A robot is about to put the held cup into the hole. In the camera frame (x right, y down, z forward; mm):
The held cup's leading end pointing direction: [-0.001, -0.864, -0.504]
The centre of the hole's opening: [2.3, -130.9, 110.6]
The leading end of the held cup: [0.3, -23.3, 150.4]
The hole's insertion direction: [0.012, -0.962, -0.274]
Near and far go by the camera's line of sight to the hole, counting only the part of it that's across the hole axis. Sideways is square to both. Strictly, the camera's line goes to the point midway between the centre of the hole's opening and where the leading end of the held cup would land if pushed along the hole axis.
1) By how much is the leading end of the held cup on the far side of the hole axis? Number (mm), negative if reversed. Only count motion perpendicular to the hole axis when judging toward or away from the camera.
8.7
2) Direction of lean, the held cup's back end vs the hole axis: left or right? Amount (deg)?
1° right
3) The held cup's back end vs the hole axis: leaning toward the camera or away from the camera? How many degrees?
14° away
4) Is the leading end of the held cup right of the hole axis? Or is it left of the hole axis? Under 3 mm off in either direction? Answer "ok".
ok
